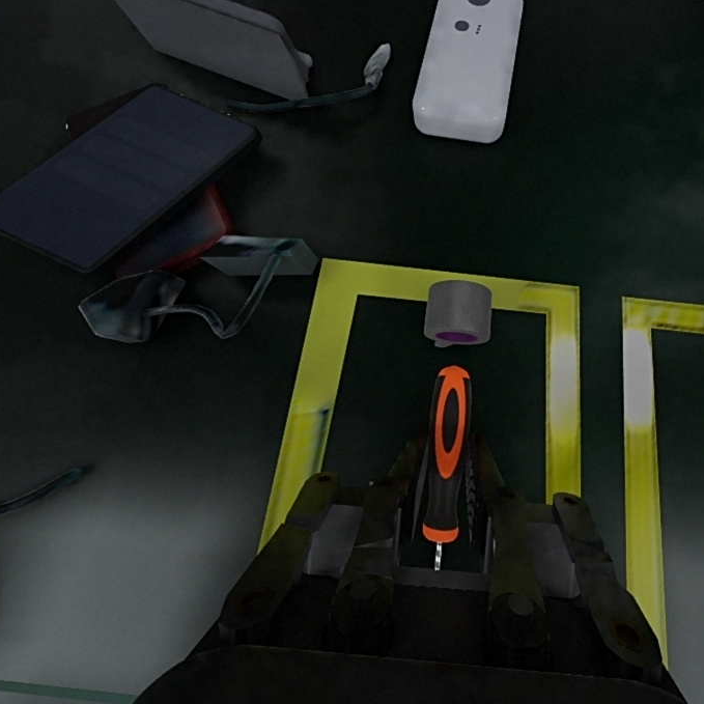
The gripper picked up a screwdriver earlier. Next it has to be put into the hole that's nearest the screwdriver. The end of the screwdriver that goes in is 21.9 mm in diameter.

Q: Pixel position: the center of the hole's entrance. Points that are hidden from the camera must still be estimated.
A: (456, 337)
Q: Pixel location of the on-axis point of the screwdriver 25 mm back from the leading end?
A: (450, 409)
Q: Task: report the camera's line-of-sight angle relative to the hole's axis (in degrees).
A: 77
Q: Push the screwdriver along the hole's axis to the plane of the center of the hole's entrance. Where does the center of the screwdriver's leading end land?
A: (457, 338)
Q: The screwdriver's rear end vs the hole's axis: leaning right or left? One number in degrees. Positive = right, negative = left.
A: 0
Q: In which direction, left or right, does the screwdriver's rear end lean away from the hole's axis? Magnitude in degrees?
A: 0 degrees
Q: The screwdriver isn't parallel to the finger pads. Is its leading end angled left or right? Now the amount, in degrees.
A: 1 degree right
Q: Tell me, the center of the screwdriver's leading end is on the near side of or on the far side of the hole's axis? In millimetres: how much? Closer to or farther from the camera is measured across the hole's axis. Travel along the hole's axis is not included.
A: Hard to tell from this view: somewhere between 6 mm to the near side and 6 mm to the far side. I'd look again from closer, or from another side.
